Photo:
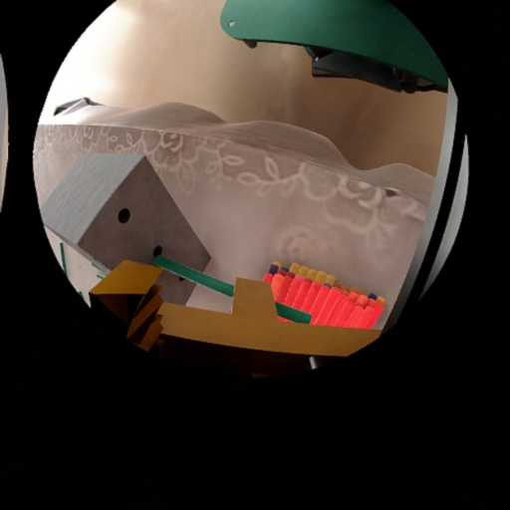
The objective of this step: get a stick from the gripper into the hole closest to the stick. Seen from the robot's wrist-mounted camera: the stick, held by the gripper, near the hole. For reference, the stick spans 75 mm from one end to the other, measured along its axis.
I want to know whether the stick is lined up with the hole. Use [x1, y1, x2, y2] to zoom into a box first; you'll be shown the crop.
[110, 200, 210, 300]
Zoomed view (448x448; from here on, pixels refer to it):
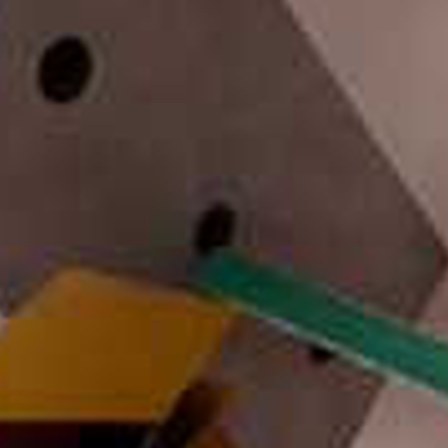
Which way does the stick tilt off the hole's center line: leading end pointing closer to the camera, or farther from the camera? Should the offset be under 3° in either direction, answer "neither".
neither
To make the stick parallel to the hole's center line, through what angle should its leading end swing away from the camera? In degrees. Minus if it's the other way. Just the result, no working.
2
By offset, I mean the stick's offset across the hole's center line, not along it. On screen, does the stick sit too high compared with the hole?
No
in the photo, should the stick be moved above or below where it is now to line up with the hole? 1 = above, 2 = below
1
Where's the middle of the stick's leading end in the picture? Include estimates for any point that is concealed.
(213, 267)
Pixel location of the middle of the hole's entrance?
(214, 231)
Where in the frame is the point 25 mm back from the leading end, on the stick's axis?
(396, 348)
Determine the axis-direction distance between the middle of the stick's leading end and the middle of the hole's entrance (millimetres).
2.4 mm
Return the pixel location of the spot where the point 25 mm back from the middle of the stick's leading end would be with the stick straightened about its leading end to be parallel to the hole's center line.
(394, 345)
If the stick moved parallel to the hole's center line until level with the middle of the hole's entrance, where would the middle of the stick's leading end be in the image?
(197, 261)
